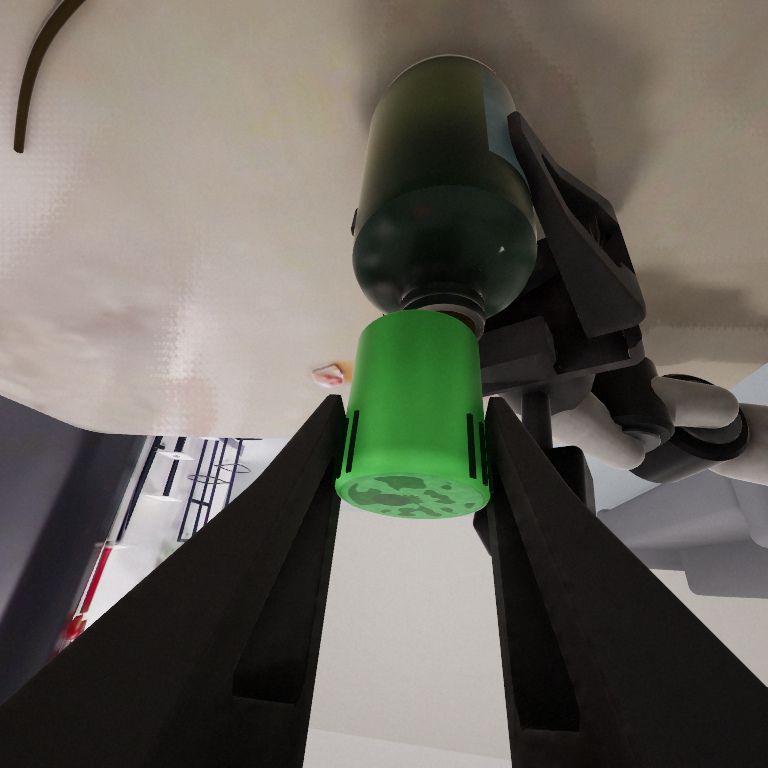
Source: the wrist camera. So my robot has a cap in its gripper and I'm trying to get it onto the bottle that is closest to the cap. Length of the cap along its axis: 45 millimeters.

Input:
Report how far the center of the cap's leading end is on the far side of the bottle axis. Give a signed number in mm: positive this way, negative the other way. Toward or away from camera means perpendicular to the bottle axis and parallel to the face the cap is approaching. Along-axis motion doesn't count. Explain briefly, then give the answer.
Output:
Leading end at [417, 352], bottle at [441, 333]
Gap along the axis ≈ 5.0 mm
Pushed straight on, it lands at [417, 338]
Its miss has a component of 5.0 px to the far side
Scale that way ≈ 1.89 px/mm
Offset = 5.0 / 1.89 = 2.6 mm
Final answer: +2.6

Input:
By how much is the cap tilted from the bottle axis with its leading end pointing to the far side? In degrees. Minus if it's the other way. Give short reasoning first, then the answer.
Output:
If it were straight, the cap would be seen about 57° from end-on
It's seen about 51° from end-on
Its rear end leans 57 - 51 = 6° to the near side, so its leading end points to the far side
Final answer: +6
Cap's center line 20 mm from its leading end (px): [414, 408]
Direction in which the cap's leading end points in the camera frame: [0.08, -0.82, 0.56]
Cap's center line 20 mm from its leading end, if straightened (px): [414, 412]
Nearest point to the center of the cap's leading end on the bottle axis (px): [441, 347]
